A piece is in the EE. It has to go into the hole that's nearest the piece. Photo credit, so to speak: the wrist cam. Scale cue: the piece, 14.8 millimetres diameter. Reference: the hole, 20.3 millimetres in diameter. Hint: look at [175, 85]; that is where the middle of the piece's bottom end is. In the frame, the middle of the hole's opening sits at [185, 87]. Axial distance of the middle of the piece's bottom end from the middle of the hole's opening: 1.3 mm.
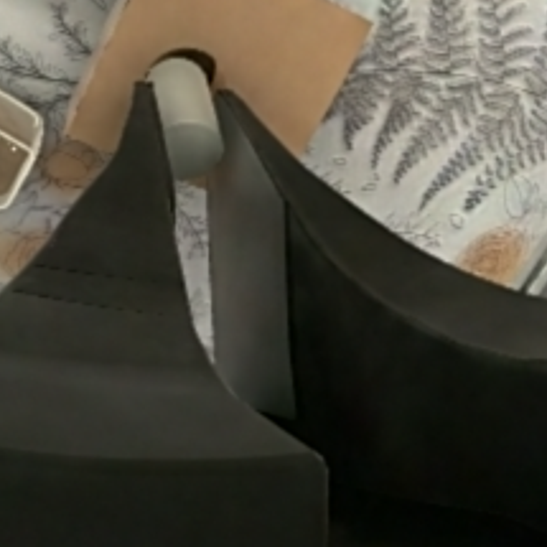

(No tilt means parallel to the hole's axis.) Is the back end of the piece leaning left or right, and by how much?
Left, 4°
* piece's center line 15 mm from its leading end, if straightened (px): [182, 108]
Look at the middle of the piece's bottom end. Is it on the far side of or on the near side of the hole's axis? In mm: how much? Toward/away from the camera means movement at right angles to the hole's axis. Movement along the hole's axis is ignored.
near side, 1.7 mm
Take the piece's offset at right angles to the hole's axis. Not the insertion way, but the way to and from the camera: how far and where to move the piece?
1.7 mm farther from the camera
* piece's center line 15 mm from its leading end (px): [180, 117]
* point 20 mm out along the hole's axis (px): [196, 119]
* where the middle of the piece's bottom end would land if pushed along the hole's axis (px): [174, 84]
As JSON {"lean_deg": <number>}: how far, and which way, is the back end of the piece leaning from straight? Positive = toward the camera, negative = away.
{"lean_deg": -8}
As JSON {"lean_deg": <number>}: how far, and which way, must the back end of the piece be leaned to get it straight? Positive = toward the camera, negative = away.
{"lean_deg": 8}
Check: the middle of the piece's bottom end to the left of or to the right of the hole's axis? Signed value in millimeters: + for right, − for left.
-2.1
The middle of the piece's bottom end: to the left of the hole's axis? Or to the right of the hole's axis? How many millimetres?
left, 2.1 mm
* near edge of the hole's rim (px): [172, 49]
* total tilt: 8°
